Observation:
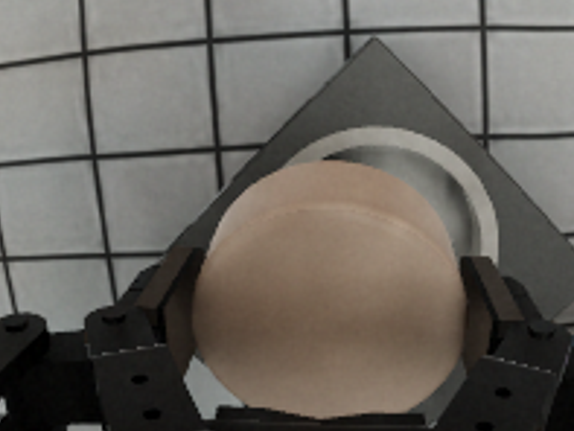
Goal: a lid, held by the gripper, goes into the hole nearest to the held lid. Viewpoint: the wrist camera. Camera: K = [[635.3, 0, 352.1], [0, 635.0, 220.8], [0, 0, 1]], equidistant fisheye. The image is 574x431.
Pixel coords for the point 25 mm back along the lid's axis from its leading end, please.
[329, 332]

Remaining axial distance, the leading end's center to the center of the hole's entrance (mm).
Hard to tell from this far: about 19 to 40 mm. A closer look would help.

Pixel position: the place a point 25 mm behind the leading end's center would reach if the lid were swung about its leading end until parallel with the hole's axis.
[329, 314]

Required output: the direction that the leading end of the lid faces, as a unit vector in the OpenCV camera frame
[0.00, -0.45, 0.89]

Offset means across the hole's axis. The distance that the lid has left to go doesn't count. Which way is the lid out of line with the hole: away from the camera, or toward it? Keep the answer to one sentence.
It is out of line toward the camera.

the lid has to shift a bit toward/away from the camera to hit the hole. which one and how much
away, 4.8 mm

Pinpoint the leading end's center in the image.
[331, 274]

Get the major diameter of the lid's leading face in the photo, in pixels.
243 px

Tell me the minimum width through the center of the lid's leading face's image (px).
208 px

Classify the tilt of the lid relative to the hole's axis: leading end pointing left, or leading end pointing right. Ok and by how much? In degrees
Right, 1°

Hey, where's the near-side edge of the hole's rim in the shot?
[371, 144]

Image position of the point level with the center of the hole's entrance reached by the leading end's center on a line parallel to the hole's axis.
[333, 239]

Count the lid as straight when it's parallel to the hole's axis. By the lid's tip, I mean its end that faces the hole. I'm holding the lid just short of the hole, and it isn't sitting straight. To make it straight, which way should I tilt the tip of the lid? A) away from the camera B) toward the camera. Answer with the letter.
A
